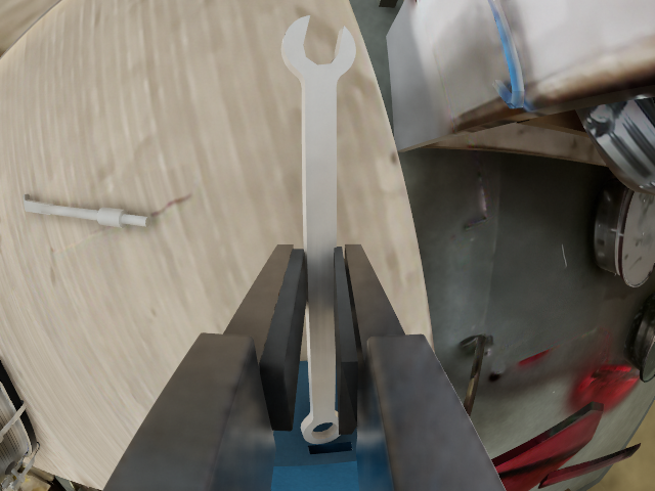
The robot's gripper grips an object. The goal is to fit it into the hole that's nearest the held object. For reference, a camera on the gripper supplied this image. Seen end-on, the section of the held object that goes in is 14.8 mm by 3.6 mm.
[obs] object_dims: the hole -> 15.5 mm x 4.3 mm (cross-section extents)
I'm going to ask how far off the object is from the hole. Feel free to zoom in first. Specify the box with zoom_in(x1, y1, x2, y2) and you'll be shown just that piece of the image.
zoom_in(240, 341, 390, 491)
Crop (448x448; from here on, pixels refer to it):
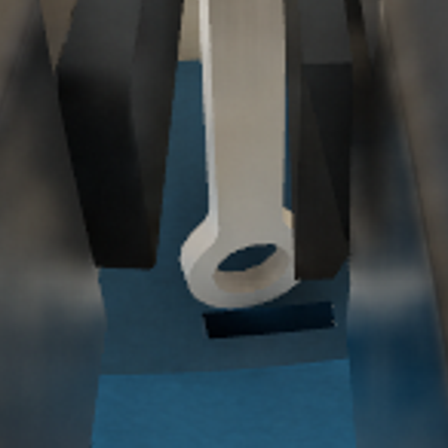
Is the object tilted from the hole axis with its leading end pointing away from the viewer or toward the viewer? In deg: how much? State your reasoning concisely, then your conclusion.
If it were straight, the object would be seen about 40° from end-on
It's seen about 37° from end-on
Its tail end leans 40 - 37 = 3° toward the viewer, so its leading end points away from the viewer
Answer: 3 degrees away
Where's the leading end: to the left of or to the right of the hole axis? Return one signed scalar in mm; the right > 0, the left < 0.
-1.7
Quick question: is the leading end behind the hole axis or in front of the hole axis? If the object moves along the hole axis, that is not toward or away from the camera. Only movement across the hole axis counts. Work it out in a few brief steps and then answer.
Leading end at [248, 294], hole at [267, 320]
Gap along the axis ≈ 1.4 mm
Pushed straight in, it lands at [249, 301]
Its miss has a component of 21.7 px away from the viewer
Scale that way ≈ 6.05 px/mm
Offset = 21.7 / 6.05 = 3.6 mm
Answer: behind
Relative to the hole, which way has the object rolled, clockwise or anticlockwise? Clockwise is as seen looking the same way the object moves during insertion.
anticlockwise
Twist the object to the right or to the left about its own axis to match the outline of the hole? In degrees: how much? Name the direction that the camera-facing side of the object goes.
15 degrees left
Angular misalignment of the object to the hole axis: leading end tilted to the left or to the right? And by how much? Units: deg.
5 degrees left
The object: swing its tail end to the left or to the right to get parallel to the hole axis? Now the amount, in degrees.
5 degrees left
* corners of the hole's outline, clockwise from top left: [202, 312], [331, 300], [335, 327], [201, 339]
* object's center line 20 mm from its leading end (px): [244, 186]
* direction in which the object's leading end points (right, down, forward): [0.01, 0.96, 0.27]
